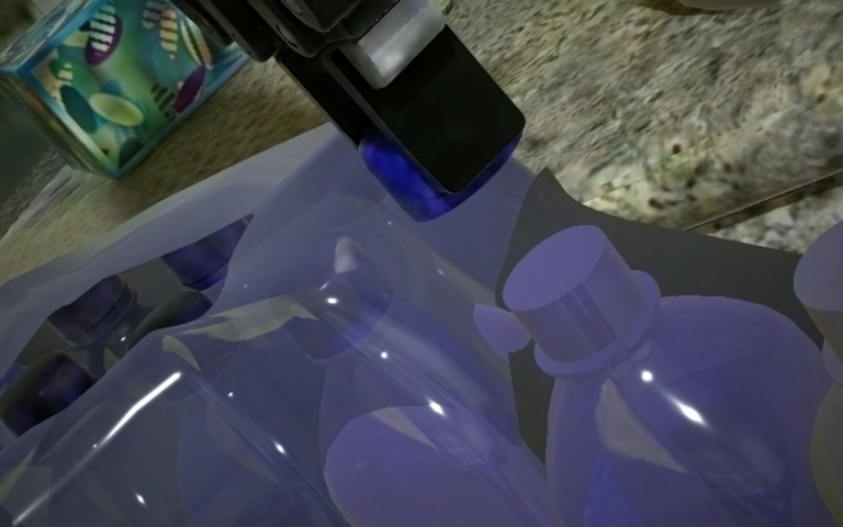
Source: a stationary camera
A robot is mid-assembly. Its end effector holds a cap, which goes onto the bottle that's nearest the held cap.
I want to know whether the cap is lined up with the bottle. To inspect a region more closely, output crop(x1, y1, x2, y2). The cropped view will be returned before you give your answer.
crop(340, 60, 670, 390)
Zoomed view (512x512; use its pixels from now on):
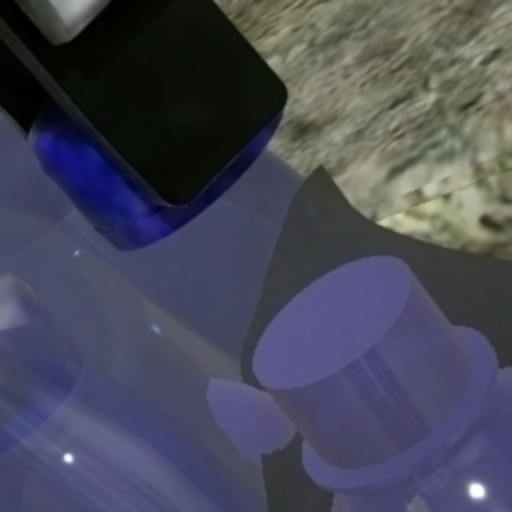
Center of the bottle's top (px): (330, 320)
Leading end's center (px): (196, 169)
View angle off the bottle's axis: 63 degrees
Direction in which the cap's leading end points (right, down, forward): [0.65, 0.69, 0.33]
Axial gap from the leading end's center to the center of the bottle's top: 28 mm
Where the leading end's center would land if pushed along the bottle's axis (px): (310, 318)
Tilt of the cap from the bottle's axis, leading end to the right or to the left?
Right
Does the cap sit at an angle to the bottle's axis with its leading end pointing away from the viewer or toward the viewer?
Toward
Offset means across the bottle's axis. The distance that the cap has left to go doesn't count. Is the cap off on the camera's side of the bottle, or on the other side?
the other side
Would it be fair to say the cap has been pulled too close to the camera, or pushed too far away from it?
pushed
